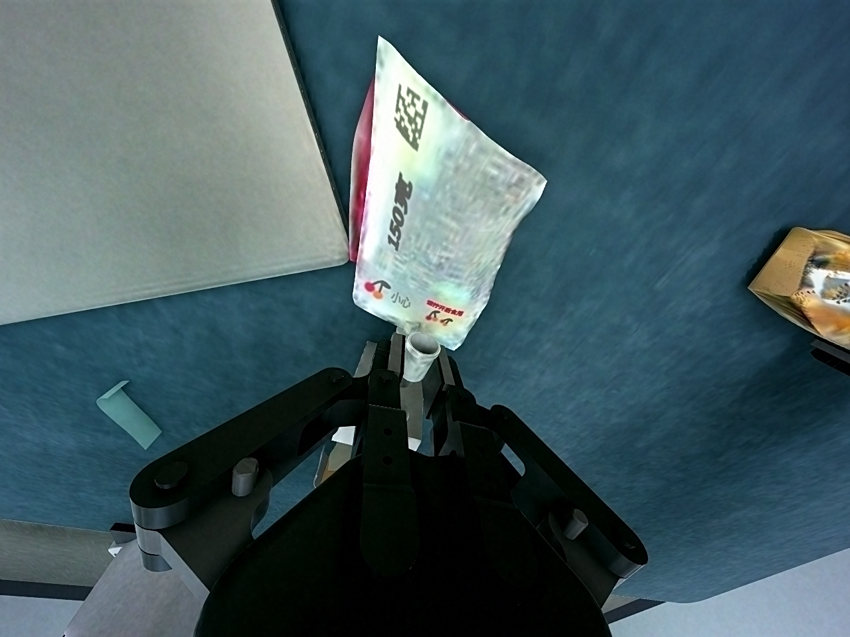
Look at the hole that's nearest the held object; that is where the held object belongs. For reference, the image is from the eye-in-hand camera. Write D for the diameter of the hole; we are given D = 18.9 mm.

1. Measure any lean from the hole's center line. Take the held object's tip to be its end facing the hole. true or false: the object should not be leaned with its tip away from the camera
true
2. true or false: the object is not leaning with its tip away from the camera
false
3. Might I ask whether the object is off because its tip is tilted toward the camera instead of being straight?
No
